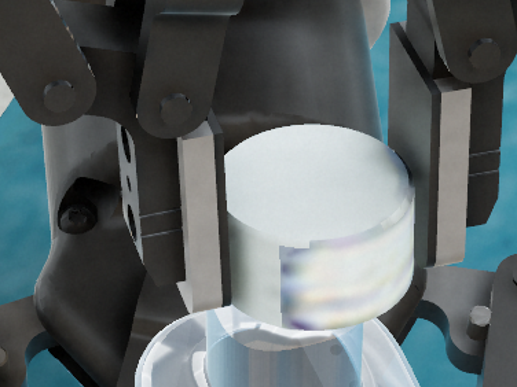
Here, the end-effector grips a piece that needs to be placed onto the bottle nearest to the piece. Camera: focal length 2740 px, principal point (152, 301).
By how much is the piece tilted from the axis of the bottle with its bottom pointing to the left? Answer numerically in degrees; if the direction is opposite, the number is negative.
-2
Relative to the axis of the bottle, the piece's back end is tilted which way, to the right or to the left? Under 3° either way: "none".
none
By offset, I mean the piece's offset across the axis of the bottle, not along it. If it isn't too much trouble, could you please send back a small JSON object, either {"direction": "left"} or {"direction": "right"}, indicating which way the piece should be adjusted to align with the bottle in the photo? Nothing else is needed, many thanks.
{"direction": "left"}
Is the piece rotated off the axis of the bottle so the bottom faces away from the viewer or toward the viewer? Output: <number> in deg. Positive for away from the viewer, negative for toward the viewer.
-7
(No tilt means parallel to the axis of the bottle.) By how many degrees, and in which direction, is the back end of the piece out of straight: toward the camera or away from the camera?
7°, away from the camera
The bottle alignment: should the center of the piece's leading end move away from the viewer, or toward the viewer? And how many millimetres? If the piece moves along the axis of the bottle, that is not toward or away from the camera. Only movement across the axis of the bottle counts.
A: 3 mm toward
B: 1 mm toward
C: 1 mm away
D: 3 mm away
A
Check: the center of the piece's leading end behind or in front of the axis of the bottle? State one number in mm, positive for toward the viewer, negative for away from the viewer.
-3
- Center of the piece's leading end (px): (313, 267)
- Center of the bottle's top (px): (284, 290)
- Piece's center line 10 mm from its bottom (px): (311, 219)
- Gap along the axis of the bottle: 2 mm
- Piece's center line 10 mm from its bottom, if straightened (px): (313, 224)
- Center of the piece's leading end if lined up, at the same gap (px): (284, 280)
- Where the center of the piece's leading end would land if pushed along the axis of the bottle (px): (312, 276)
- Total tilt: 8°
